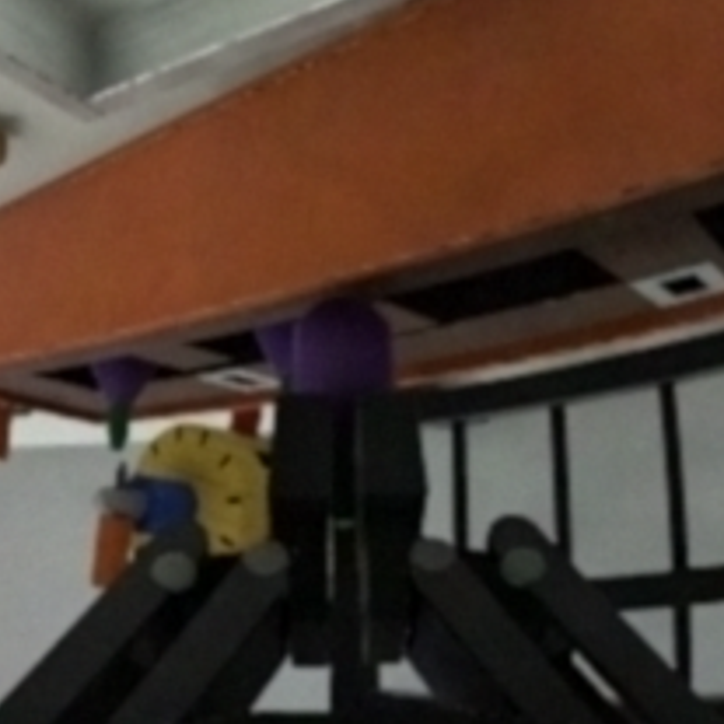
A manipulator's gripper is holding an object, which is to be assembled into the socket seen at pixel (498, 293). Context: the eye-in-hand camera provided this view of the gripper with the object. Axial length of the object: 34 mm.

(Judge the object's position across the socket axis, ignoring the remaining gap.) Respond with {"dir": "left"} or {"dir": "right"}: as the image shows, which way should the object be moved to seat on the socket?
{"dir": "right"}
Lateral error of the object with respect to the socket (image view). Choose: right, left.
Left
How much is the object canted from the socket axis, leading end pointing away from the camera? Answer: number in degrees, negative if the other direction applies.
12
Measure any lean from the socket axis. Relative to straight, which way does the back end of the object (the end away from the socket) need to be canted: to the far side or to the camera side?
Far side
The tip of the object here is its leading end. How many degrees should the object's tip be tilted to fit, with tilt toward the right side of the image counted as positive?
2°
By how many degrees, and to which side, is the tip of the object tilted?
2° to the left
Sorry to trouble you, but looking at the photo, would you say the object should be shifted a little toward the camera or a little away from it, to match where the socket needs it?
away
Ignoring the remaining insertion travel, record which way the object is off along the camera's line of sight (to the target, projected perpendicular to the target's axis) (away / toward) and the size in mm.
Toward, 4 mm
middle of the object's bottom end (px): [342, 312]
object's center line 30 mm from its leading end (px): [344, 496]
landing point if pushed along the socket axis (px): [342, 291]
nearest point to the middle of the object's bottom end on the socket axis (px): [499, 314]
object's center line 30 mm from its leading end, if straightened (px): [340, 504]
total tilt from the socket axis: 12°
